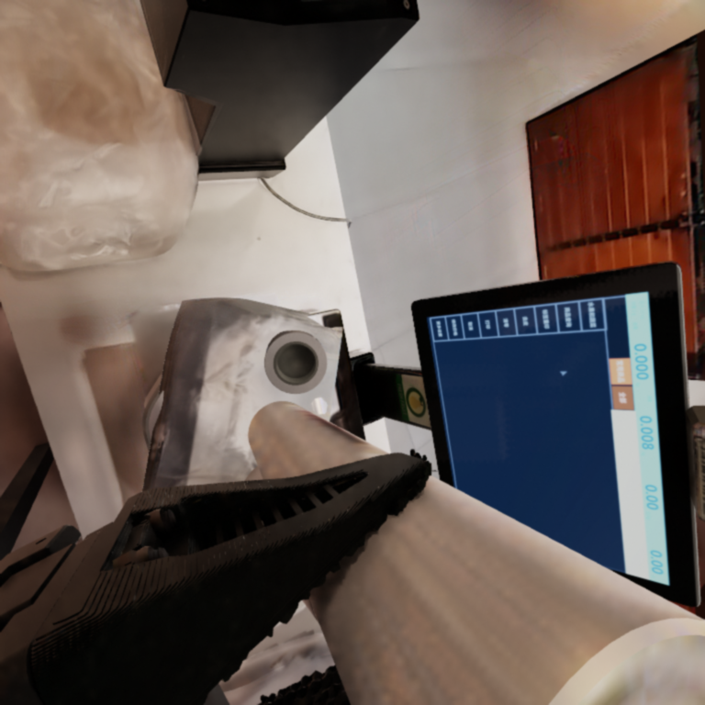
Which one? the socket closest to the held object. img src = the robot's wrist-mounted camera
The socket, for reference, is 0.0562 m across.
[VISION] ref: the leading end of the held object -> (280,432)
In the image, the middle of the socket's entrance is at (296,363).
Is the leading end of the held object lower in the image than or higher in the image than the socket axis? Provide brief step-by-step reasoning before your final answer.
Leading end at (280,432), socket at (296,363)
Gap along the axis ≈ 228.9 mm
Pushed straight in, it lands at (286,379)
Its miss has a component of 15.5 px toward the bottom of the picture
Scale that way ≈ 0.69 px/mm
Offset = 15.5 / 0.69 = 22.5 mm
Answer: Lower

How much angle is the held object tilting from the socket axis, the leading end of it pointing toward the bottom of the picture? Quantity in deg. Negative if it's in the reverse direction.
8

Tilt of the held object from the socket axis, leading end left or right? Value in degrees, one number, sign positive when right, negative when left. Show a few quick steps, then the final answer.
Leading end at (280,432)
50 mm back along its center line: (291,443)
If it were straight, that would be at (277,455)
The difference has a component of 13.5 px right
At about 1.42 px/mm, that's 13.5 / 1.42 = 9.5 mm
Its tail end leans asin(9.5 / 50) = 11° that way, so its leading end points left
Answer: -11

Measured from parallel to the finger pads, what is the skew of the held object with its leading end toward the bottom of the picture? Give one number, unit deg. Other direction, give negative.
0

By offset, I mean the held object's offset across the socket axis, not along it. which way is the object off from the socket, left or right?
left
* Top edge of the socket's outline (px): (295,343)
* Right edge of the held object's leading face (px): (311,429)
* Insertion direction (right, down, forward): [-0.14, -0.13, 0.98]
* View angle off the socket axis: 9 degrees
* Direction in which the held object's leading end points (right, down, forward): [-0.33, 0.02, 0.94]
